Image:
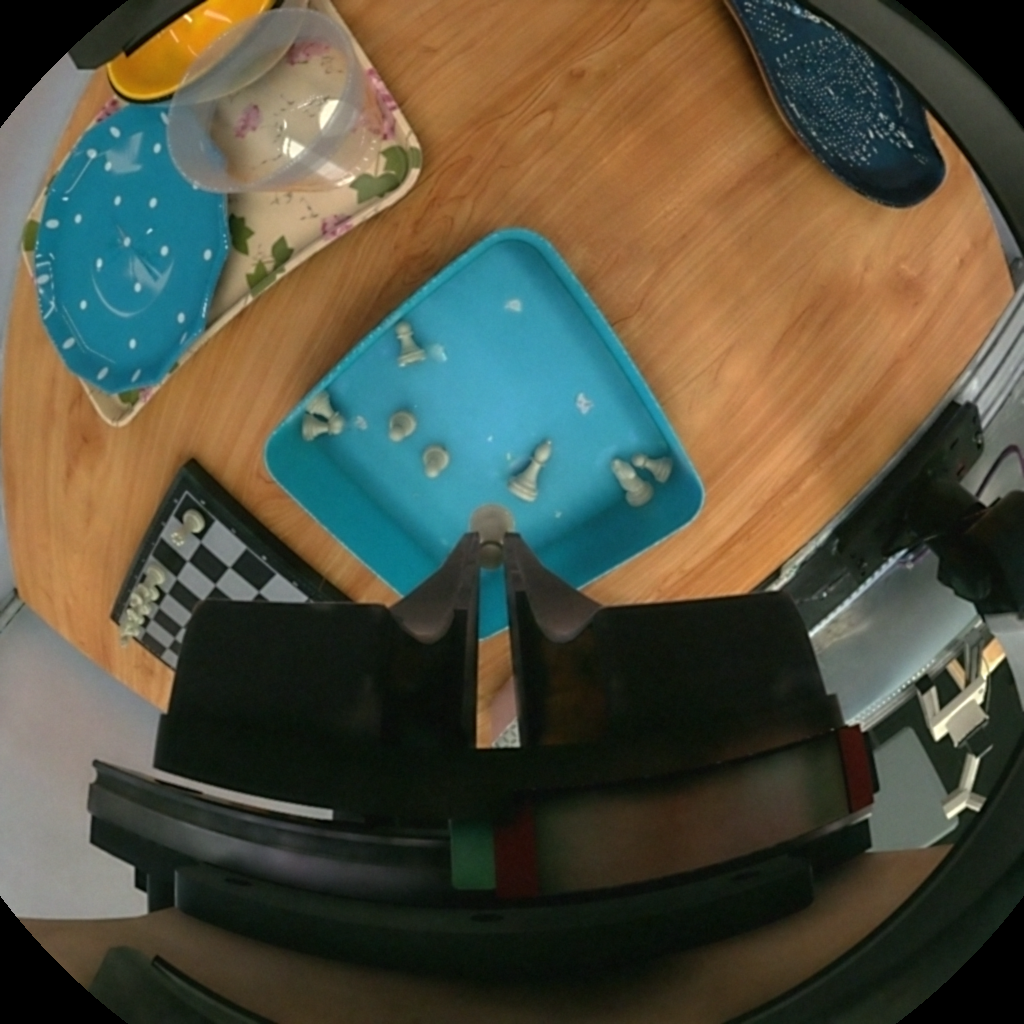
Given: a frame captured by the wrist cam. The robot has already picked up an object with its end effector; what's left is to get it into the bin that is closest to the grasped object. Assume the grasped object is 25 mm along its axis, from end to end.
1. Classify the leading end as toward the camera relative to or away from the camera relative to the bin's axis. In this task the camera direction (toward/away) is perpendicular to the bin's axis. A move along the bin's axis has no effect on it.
toward
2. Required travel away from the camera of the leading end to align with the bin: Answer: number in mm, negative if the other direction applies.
+14.2
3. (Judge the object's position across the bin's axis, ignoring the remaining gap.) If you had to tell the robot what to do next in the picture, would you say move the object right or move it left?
I'd say move it left.
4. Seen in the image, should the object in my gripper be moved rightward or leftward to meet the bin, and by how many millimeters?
Leftward, 3.3 mm
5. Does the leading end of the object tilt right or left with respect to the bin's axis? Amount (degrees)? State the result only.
0°
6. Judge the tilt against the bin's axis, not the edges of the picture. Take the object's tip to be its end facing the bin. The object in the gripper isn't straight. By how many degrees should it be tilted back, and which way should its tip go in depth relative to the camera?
3°, tip away from the camera
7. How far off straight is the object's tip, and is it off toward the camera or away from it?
3°, toward the camera
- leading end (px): [492, 521]
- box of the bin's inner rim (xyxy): [254, 215, 712, 648]
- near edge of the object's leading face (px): [493, 502]
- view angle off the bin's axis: 27°
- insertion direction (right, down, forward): [-0.02, -0.52, 0.85]
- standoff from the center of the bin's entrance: 59.8 mm
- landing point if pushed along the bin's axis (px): [494, 454]
